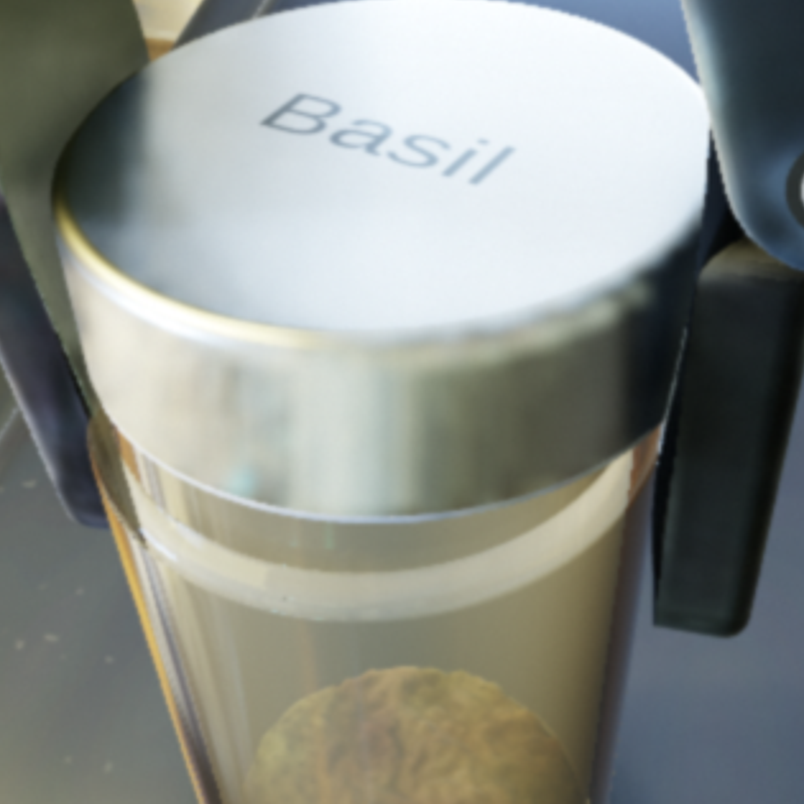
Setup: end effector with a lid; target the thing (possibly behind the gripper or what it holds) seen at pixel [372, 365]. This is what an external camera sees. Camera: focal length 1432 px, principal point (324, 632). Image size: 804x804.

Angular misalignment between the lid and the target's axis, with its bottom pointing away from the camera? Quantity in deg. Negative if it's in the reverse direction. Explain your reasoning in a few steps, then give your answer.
If it were straight, the lid would be seen about 48° from end-on
It's seen about 55° from end-on
Its top leans 55 - 48 = 7° away from the camera, so its bottom points towards the camera
Answer: -7
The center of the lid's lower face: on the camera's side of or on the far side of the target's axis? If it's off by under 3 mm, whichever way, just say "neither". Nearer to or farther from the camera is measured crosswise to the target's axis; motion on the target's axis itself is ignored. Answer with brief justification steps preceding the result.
Bottom at (392, 316), target at (372, 365)
Gap along the axis ≈ 4.3 mm
Pushed straight on, it lands at (395, 360)
Its miss has a component of 2.7 px away from the camera
Scale that way ≈ 9.43 px/mm
Offset = 2.7 / 9.43 = 0.3 mm
Answer: neither
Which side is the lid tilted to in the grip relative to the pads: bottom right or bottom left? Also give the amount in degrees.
1 degree left
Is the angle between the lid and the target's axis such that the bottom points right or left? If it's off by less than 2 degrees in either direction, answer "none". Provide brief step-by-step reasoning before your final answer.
Bottom at (392, 316)
10 mm back along its center line: (387, 190)
If it were straight, that would be at (385, 201)
The difference has a component of 2.1 px right
At about 15.06 px/mm, that's 2.1 / 15.06 = 0.1 mm
Its top leans asin(0.1 / 10) = 1° that way, so its bottom points left
Answer: none
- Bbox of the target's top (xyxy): [90, 184, 664, 593]
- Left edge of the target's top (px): (86, 387)
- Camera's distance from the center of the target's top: 10.8 cm
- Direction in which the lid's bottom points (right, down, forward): [0.07, 0.67, 0.73]
